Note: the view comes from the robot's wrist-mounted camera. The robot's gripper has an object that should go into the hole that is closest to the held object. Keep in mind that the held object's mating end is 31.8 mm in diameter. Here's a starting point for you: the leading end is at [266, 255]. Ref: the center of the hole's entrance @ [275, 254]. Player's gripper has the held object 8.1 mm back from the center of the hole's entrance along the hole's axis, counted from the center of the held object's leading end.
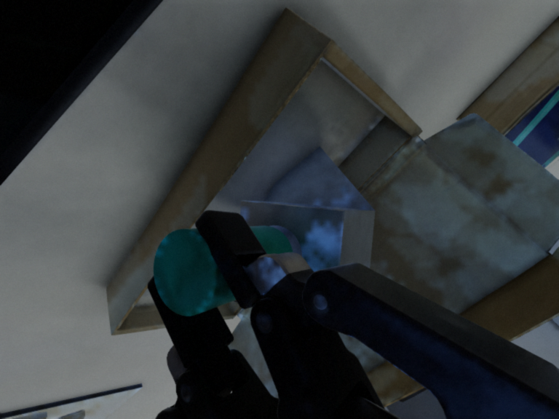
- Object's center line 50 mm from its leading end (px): [200, 269]
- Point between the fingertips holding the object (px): [192, 245]
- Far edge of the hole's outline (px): [252, 259]
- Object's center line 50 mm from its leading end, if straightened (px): [195, 270]
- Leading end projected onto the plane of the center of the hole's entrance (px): [275, 253]
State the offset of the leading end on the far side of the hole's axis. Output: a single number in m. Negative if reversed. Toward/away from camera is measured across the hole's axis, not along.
0.0004
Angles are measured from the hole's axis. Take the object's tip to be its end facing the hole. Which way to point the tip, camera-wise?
Toward the camera.
